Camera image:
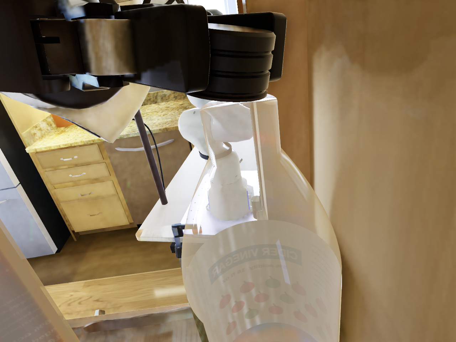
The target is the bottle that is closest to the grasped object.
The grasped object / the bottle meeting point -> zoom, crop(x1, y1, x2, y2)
crop(120, 0, 310, 190)
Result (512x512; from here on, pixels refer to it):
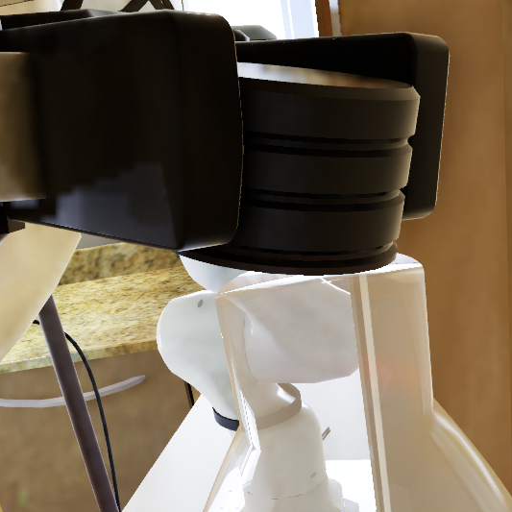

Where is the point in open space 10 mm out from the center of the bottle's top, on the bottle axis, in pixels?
[306, 197]

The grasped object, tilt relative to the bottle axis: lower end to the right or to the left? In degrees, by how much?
Left, 13.7 deg

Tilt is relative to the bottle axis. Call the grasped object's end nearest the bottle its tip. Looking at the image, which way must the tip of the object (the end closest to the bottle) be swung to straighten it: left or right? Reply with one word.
right

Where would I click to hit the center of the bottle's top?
[318, 282]

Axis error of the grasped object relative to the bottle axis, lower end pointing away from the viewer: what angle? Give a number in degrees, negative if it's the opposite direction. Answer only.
-1.3

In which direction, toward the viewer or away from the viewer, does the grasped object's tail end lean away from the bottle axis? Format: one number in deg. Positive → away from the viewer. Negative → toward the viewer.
+1.3

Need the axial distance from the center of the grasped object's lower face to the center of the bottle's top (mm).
4.2 mm

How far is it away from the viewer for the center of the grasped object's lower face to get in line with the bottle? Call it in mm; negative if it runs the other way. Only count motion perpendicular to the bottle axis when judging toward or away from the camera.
-5.1

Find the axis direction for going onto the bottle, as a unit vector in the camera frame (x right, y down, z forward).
[0.15, 0.86, 0.49]

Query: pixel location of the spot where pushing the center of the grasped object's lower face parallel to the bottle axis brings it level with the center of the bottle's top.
[280, 275]

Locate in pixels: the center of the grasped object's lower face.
[275, 242]

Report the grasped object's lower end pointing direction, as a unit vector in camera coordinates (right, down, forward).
[-0.09, 0.88, 0.47]

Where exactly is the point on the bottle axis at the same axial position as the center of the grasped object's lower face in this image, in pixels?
[313, 248]
